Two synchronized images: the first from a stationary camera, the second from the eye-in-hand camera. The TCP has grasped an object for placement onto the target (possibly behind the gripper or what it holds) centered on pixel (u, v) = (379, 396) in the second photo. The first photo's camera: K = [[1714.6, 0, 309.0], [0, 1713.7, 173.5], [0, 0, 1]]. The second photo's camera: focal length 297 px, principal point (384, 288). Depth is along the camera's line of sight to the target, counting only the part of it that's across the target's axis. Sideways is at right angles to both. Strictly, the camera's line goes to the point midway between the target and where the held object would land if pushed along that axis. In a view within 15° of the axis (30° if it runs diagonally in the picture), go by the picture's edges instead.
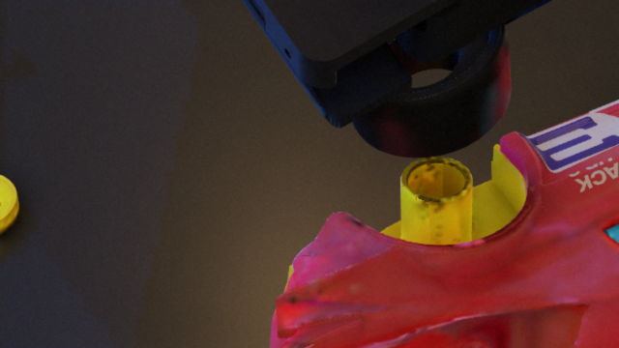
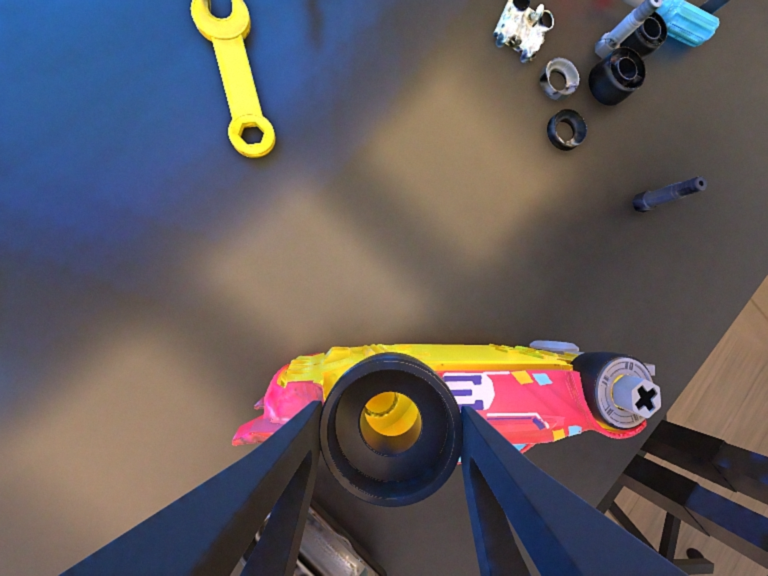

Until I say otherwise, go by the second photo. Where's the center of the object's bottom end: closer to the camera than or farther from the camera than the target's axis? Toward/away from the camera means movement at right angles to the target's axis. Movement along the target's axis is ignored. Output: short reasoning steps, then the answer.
The second photo: leading end at (391, 407), target at (379, 396)
The first photo: leading end at (430, 98), target at (436, 178)
Let g be the gap along the axis, d the offset away from the second photo's camera, and s the offset to the right in the second photo
s ≈ 1.9 mm
In the second photo it looks 6.1 mm out along the axis: 0.33 g + 0.94 d - 0.02 s = 6.1
In the first photo it looks 21.8 mm out along the axis: 0.76 g - 0.27 d + 0.59 s = 21.8
Solving: g = 26.3 mm, d = -2.7 mm
Final answer: closer
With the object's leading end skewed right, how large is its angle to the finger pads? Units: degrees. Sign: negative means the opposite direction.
0
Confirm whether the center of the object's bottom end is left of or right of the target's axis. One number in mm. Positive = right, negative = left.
1.9
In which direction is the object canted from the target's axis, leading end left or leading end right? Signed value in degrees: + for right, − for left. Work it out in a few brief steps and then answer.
Leading end at (391, 407)
20 mm back along its center line: (390, 429)
If it were straight, that would be at (404, 428)
The difference has a component of 12.0 px left
At about 3.11 px/mm, that's 12.0 / 3.11 = 3.9 mm
Its rear end leans asin(3.9 / 20) = 11° that way, so its leading end points right
Final answer: 11
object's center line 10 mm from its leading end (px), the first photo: (423, 72)
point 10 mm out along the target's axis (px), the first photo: (436, 151)
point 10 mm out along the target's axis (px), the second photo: (382, 403)
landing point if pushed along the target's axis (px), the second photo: (379, 389)
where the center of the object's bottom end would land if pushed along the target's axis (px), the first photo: (430, 172)
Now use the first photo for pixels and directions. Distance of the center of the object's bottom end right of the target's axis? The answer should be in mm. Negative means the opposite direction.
-1.7
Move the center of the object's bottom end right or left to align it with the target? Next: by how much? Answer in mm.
1.7 mm right
